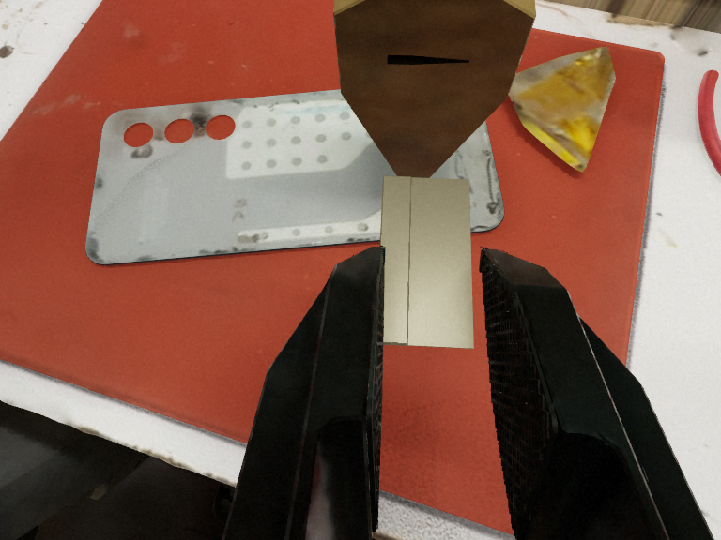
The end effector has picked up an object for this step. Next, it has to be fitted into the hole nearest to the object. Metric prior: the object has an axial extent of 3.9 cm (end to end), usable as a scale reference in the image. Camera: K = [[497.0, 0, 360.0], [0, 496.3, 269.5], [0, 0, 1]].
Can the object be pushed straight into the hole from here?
Not yet. Shift the object 1.8 mm away from the camera. Then push it straight in.
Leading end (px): (425, 178)
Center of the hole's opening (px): (428, 60)
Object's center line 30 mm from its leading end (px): (424, 303)
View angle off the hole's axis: 45°
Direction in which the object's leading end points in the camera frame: [0.06, -0.92, 0.38]
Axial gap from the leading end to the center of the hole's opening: 36.6 mm
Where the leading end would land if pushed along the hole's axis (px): (427, 55)
